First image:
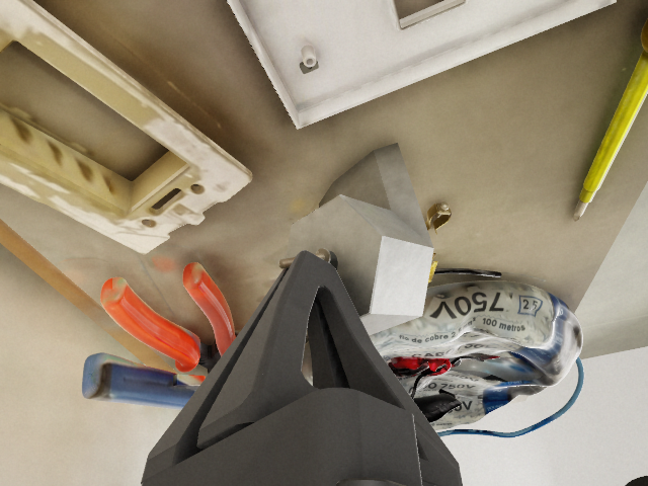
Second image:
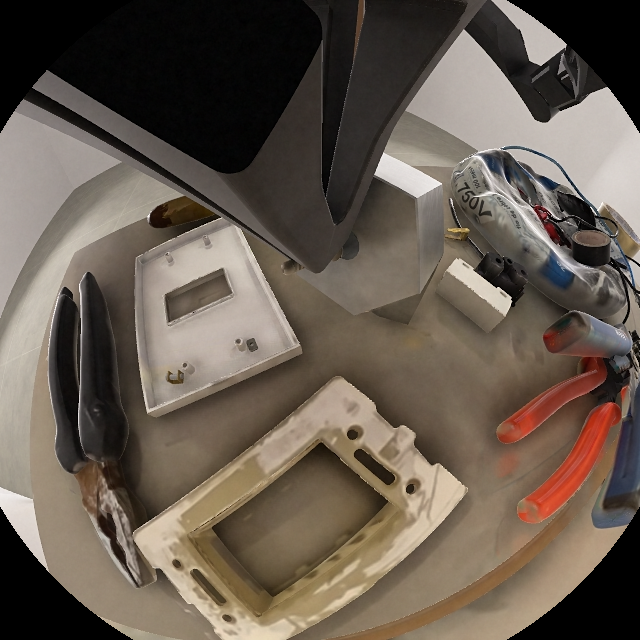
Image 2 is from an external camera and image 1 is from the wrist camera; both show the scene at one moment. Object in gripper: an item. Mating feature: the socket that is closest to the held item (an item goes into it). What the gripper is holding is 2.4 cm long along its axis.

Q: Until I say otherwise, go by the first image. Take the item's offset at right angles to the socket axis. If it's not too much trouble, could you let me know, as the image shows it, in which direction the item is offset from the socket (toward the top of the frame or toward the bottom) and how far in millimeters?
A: Toward the top of the frame, 2.9 mm

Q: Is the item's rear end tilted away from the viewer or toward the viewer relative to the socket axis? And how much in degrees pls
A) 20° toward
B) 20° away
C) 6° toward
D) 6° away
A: C

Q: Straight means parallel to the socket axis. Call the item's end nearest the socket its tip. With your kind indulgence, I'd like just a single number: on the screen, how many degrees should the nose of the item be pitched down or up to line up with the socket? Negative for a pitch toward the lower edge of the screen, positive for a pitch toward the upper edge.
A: -12°

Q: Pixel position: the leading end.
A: [325, 256]

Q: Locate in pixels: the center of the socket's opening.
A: [326, 264]

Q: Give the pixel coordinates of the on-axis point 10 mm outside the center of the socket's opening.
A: [307, 262]

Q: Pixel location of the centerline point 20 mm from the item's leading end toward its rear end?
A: [288, 262]

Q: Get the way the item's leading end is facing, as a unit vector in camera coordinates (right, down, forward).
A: [0.60, -0.08, 0.79]

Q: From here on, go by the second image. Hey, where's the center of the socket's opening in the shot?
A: [343, 243]

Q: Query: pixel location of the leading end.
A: [334, 249]

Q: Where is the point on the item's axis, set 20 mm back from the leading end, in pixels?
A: [295, 264]

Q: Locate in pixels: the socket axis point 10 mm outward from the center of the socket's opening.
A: [323, 256]

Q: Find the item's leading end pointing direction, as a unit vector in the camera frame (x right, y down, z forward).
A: [0.51, -0.40, 0.76]

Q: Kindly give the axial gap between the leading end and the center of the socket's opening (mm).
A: 1.3 mm

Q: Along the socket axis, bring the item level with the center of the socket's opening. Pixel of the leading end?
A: [337, 248]

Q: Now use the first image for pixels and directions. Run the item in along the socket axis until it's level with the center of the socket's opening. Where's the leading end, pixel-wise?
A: [327, 257]

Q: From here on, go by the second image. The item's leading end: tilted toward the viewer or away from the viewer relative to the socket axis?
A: Away
